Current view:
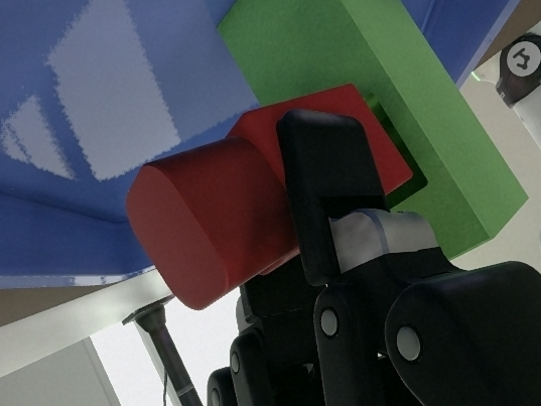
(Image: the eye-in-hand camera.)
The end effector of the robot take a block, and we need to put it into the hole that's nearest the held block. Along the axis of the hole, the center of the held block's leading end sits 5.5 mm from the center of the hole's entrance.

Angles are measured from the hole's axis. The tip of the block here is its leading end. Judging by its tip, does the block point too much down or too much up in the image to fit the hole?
up
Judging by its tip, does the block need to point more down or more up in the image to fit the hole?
down
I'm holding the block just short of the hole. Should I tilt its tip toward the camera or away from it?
Away from the camera.
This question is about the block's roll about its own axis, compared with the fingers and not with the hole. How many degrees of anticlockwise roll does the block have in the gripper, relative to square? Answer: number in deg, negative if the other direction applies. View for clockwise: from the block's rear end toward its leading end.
-0.6
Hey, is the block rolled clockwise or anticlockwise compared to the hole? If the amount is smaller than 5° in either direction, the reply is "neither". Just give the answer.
neither
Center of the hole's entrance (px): (362, 165)
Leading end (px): (351, 154)
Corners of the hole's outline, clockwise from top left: (304, 149), (372, 90), (429, 183), (353, 233)
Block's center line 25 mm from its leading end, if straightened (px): (295, 165)
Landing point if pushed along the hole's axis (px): (360, 152)
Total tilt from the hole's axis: 13.0°
